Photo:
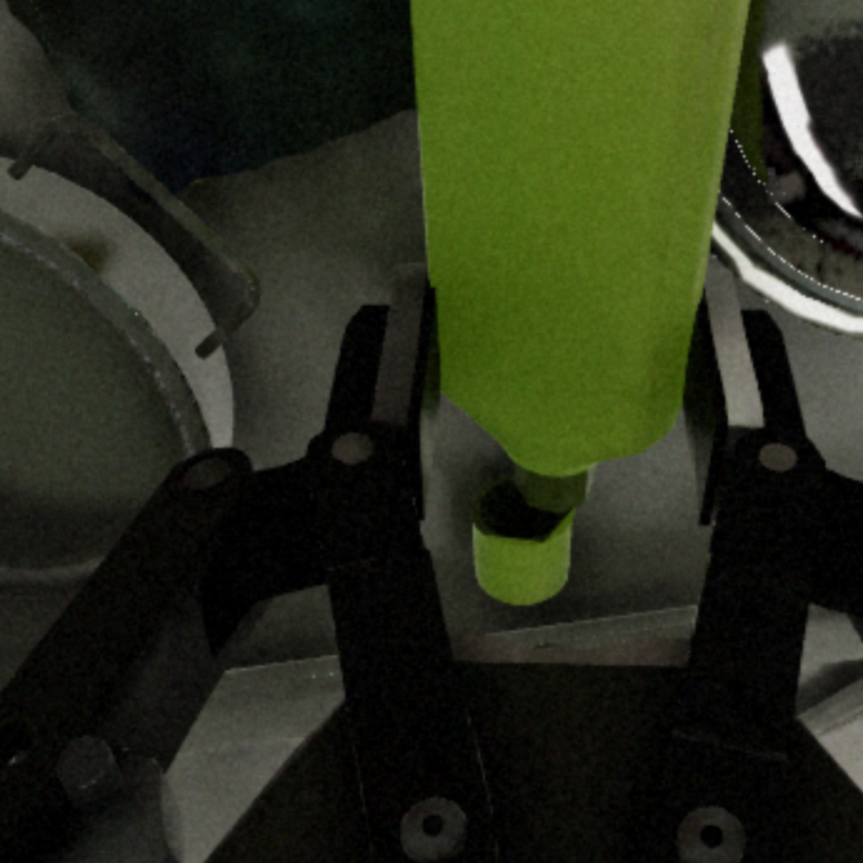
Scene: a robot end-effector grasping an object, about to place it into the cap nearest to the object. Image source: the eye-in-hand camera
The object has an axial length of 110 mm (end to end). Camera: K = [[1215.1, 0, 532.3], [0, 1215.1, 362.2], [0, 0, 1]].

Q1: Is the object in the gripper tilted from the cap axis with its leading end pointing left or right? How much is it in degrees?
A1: left, 1 degree

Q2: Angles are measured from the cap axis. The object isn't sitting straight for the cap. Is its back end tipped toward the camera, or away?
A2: Toward

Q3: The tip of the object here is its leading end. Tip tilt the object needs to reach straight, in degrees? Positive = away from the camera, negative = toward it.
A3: -11°

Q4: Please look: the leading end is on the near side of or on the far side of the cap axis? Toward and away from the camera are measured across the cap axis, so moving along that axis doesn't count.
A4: far side
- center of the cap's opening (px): (522, 508)
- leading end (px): (554, 481)
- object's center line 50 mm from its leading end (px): (562, 286)
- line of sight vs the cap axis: 47 degrees
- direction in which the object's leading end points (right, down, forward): [-0.01, 0.68, 0.73]
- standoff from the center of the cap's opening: 4 mm
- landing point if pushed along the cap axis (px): (553, 498)
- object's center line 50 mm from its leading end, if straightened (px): (558, 249)
